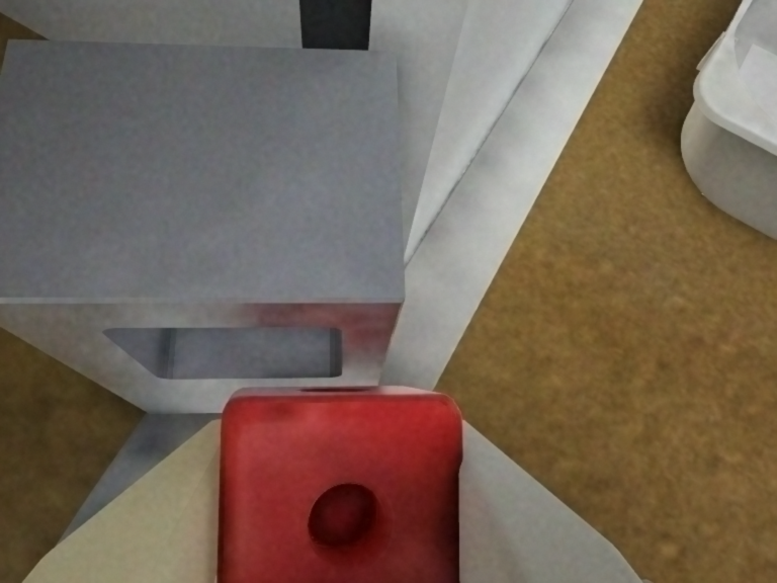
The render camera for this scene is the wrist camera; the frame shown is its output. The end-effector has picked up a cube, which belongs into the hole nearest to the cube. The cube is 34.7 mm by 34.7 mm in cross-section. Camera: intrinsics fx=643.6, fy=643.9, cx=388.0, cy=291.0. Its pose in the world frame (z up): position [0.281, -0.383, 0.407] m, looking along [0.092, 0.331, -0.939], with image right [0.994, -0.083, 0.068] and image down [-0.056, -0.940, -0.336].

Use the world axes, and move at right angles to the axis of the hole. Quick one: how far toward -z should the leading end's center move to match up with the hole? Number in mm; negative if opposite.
2.8
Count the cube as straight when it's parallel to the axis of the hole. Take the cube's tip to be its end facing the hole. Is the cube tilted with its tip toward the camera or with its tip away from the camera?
It's tilted 14° with its tip toward the camera.
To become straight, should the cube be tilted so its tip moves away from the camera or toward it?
It should be tilted so its tip moves away from the camera.
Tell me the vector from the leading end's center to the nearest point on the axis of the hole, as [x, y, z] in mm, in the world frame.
[-16.2, 0.9, -2.8]
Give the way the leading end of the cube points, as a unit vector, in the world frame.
[0.07, 0.97, 0.24]
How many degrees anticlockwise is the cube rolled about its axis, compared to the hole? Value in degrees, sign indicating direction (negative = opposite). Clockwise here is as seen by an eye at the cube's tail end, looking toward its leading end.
-7
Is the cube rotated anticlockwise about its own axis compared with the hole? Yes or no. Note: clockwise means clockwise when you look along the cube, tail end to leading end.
no
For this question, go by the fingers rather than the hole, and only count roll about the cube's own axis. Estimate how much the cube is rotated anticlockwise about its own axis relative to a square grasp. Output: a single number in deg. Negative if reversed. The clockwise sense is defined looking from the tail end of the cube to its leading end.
-7
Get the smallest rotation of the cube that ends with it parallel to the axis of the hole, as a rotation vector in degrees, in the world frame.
[-14, 1, 1]
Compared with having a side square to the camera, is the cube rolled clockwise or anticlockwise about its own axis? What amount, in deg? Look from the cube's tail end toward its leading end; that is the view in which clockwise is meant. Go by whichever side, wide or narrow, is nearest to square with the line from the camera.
7 deg clockwise
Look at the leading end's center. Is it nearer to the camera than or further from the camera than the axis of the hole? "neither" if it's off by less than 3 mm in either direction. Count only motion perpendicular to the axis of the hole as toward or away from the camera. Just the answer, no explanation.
nearer
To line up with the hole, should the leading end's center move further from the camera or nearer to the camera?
further
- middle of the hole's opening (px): (239, 356)
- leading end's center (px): (333, 390)
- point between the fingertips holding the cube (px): (339, 460)
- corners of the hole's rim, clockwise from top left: (95, 328), (344, 327), (341, 377), (159, 379)
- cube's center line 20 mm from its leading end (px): (332, 514)
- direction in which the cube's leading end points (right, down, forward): [0.00, -0.99, 0.10]
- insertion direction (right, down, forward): [-0.03, -0.94, 0.34]
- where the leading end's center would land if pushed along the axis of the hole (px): (334, 351)
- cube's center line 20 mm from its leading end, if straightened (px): (333, 518)
